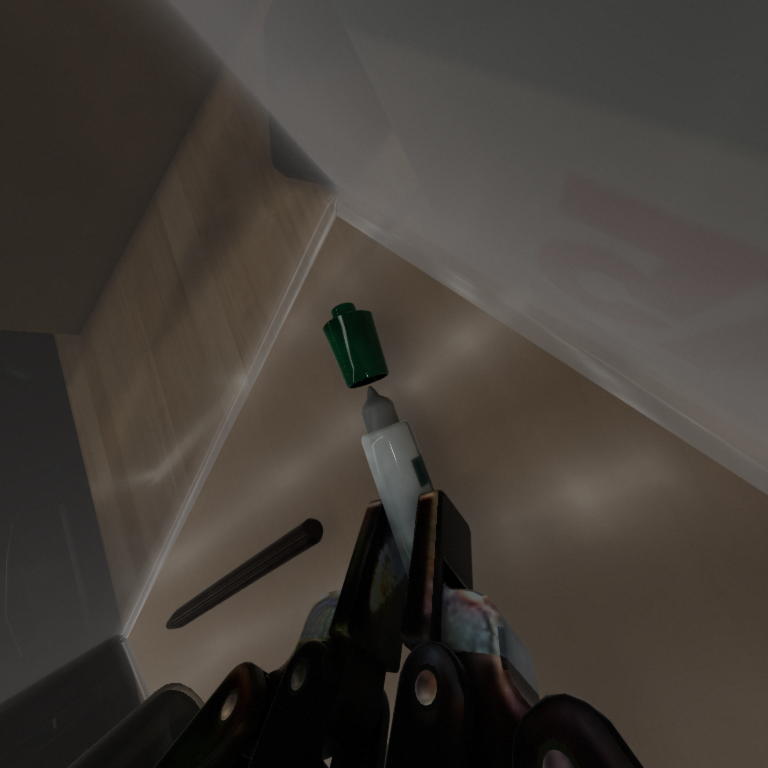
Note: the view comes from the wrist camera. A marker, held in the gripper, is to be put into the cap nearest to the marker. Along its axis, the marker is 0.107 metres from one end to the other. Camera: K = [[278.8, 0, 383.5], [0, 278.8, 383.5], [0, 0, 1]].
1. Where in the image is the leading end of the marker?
(369, 386)
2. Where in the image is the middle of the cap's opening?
(368, 380)
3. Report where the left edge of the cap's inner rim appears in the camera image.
(349, 387)
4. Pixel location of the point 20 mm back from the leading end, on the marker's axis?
(389, 441)
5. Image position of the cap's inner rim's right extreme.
(387, 374)
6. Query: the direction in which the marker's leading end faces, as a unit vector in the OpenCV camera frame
[-0.34, -0.93, 0.14]
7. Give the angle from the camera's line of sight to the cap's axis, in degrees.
81°
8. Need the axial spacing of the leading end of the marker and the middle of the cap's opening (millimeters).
1.4 mm
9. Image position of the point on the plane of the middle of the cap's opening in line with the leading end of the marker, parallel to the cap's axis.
(367, 382)
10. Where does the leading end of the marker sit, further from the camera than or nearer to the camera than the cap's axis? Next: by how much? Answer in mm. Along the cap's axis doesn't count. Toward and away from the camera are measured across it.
Hard to tell from this view: probably between 5.0 mm nearer and 5.0 mm further. A closer look or another angle would help.
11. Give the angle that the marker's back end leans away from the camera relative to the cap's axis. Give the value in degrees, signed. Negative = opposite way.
-1
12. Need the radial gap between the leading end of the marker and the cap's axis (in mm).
2.4 mm
